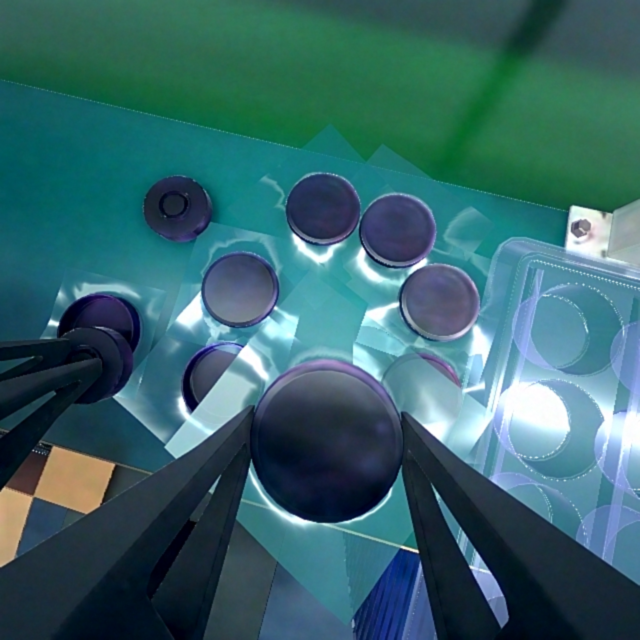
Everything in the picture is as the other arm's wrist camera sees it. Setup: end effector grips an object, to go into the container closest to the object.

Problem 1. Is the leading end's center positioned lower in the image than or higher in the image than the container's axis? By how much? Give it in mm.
Lower, 25 mm
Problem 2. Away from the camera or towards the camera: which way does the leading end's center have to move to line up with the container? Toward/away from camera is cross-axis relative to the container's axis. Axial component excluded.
Away
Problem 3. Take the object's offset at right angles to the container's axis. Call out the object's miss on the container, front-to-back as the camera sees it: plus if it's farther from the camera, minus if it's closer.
-12 mm
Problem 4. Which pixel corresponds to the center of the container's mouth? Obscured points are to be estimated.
(95, 331)
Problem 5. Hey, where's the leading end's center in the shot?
(99, 363)
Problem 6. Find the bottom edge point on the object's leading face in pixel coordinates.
(97, 400)
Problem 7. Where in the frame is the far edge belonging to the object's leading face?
(63, 364)
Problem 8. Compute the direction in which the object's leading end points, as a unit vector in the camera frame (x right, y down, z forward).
[0.01, 0.08, 1.00]
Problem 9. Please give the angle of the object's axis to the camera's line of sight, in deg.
43°
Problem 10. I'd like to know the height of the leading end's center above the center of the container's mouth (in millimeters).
7 mm
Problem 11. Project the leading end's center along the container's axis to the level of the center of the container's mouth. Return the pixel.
(107, 362)
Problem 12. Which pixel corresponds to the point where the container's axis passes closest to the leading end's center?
(86, 331)
